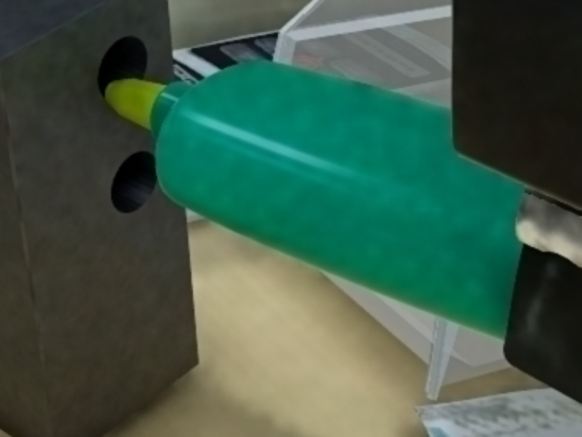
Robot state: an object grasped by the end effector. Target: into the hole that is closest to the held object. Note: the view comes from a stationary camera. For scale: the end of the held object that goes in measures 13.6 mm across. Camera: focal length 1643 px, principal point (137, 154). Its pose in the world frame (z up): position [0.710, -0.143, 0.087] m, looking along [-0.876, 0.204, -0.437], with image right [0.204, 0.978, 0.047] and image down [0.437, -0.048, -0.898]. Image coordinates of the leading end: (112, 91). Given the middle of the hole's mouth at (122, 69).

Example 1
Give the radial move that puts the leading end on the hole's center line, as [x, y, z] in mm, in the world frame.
[-2.7, 4.1, 3.3]
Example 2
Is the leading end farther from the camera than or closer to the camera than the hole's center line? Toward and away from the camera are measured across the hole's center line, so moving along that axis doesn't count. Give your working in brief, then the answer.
Leading end at (112, 91), hole at (122, 69)
Gap along the axis ≈ 2.0 mm
Pushed straight in, it lands at (105, 88)
Its miss has a component of 7.5 px closer to the camera
Scale that way ≈ 2.99 px/mm
Offset = 7.5 / 2.99 = 2.5 mm
Answer: Closer
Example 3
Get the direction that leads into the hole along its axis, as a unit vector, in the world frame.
[-0.84, -0.55, 0.00]
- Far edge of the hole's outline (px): (143, 78)
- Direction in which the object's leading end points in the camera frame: [-0.73, -0.27, 0.63]
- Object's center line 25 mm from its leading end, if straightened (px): (197, 130)
